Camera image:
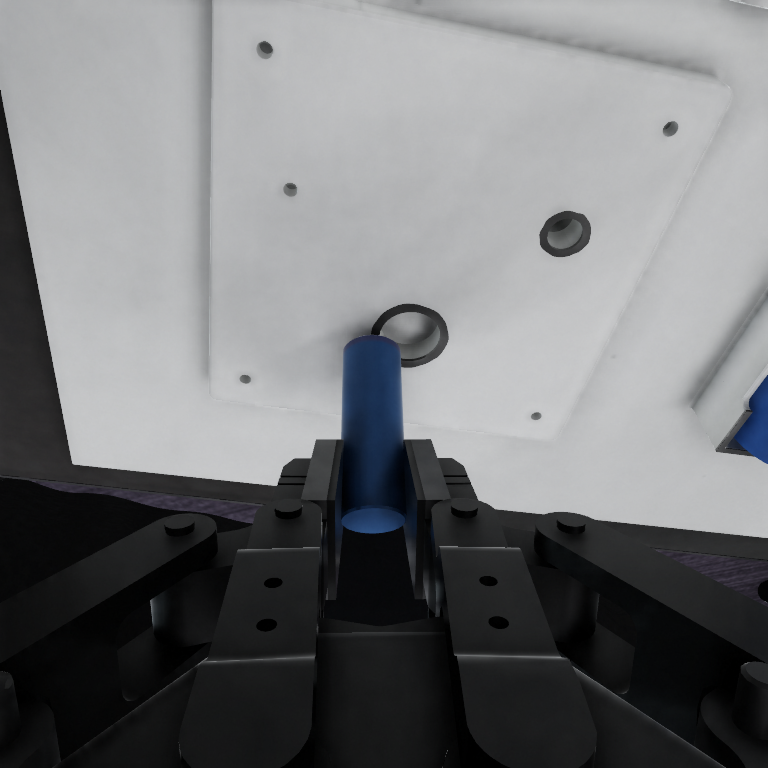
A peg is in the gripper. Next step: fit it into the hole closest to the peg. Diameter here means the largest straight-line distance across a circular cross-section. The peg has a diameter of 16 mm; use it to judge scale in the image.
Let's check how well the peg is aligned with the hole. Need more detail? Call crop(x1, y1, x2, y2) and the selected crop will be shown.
crop(230, 310, 520, 600)
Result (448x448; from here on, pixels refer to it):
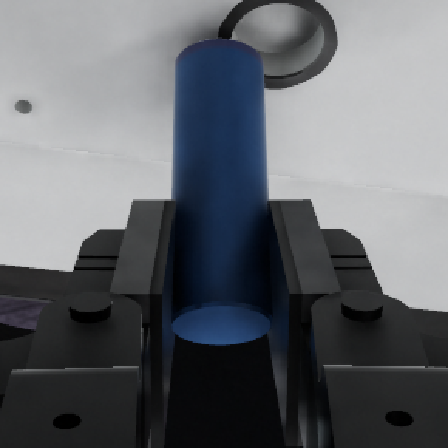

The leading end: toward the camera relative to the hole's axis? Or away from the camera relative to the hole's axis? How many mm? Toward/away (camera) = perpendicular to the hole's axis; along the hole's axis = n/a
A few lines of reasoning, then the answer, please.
Leading end at [219, 64], hole at [277, 42]
Gap along the axis ≈ 4.0 mm
Pushed straight in, it lands at [218, 50]
Its miss has a component of 6.0 px away from the camera
Scale that way ≈ 4.39 px/mm
Offset = 6.0 / 4.39 = 1.4 mm
Final answer: Away, 1.4 mm

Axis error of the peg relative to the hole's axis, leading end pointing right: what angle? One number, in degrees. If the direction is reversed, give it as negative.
0

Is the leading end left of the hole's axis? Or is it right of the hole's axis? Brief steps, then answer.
Leading end at [219, 64], hole at [277, 42]
Gap along the axis ≈ 4.0 mm
Pushed straight in, it lands at [218, 50]
Its miss has a component of 59.2 px left
Scale that way ≈ 5.48 px/mm
Offset = 59.2 / 5.48 = 10.8 mm
Final answer: Left

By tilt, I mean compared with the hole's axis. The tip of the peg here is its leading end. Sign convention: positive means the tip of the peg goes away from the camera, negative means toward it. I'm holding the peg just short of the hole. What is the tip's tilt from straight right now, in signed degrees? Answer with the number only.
-15
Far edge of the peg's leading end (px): [221, 90]
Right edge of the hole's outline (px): [325, 40]
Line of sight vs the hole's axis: 37 degrees
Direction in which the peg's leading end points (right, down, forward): [-0.02, -0.83, 0.56]
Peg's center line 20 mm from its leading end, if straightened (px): [219, 138]
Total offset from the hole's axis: 10.9 mm
